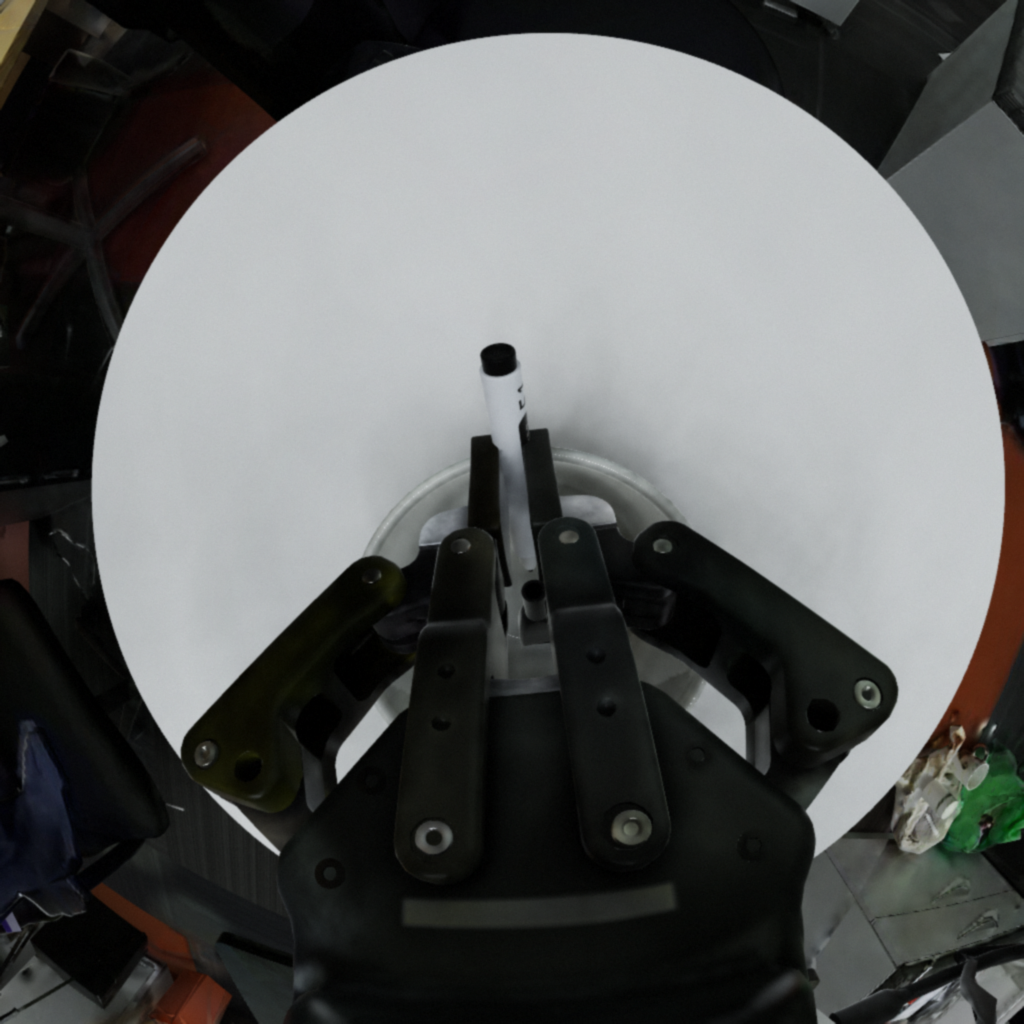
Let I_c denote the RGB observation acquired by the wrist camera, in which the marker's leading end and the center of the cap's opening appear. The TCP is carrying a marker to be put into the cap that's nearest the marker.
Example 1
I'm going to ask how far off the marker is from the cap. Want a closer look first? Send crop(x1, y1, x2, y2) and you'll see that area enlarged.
crop(490, 510, 590, 610)
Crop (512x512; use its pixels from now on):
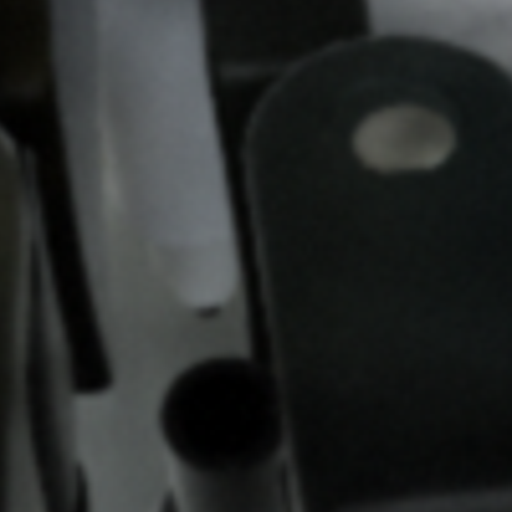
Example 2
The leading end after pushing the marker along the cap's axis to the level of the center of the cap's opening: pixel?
(228, 432)
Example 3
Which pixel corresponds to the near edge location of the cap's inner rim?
(232, 455)
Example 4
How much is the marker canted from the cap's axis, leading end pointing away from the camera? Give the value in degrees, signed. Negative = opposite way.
-3
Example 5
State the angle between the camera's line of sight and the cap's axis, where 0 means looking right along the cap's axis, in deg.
28°
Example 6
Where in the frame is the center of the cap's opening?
(225, 412)
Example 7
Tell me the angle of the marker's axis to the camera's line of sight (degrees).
33°
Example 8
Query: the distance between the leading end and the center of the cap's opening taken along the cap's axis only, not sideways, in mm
18.0 mm
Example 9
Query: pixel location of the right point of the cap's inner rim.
(273, 405)
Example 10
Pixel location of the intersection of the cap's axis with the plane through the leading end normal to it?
(207, 295)
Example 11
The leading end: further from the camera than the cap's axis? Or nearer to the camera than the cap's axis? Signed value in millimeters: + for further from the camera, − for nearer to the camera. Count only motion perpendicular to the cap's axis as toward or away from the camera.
-1.7
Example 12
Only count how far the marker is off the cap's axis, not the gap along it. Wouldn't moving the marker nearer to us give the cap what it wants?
No
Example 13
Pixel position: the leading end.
(209, 316)
